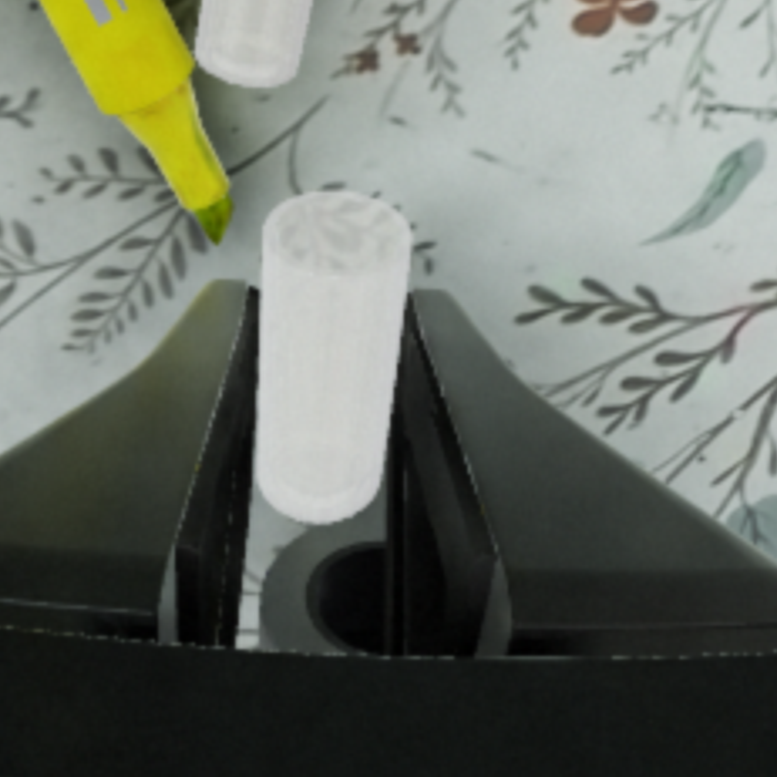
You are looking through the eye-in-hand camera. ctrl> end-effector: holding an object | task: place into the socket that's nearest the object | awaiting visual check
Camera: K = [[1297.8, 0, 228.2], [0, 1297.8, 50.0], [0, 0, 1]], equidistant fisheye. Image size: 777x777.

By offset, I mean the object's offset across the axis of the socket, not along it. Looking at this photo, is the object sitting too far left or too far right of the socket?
It's sitting too far left.
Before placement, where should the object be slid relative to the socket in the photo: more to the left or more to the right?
It should be slid more to the right.
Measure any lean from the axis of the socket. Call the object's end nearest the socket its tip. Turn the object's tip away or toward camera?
toward
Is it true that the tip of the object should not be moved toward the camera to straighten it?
No
